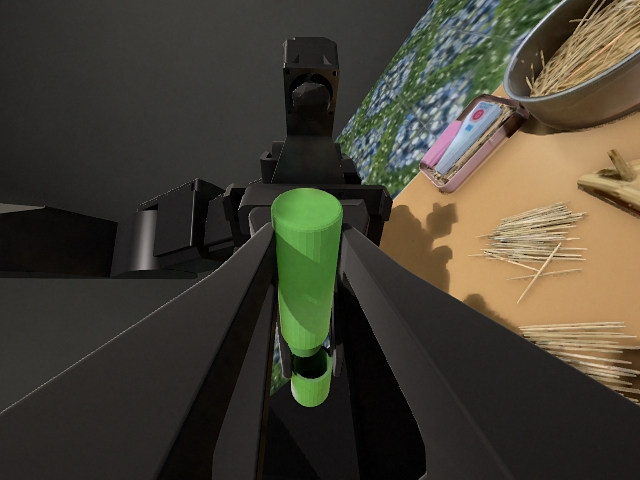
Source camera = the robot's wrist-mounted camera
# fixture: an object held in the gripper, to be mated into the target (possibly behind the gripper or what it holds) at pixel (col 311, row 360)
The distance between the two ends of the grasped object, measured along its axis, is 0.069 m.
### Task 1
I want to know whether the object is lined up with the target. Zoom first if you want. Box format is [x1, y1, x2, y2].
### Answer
[200, 230, 370, 400]
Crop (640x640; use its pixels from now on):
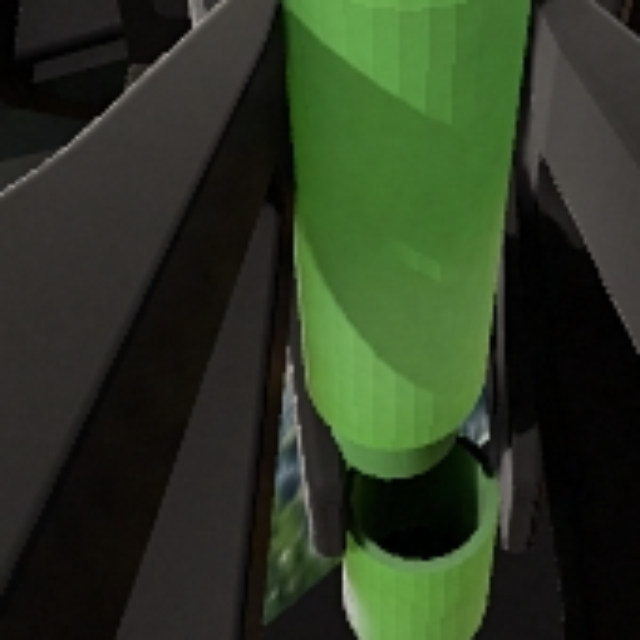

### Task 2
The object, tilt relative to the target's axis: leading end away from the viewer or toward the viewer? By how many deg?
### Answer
4° away

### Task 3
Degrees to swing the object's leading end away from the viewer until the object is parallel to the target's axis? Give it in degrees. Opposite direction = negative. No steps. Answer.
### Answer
-4

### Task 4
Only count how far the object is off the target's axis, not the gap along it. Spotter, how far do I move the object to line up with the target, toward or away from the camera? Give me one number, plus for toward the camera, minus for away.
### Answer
+1.5 mm

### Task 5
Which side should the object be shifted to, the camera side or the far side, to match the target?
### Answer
The camera side, 1.5 mm.
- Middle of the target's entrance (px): (419, 492)
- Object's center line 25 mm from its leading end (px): (396, 281)
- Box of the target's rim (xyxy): [351, 432, 486, 559]
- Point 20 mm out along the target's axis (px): (423, 393)
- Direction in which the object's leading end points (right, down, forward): [-0.04, 0.75, 0.66]
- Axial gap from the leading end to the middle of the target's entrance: 13.4 mm
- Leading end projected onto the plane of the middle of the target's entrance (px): (393, 480)
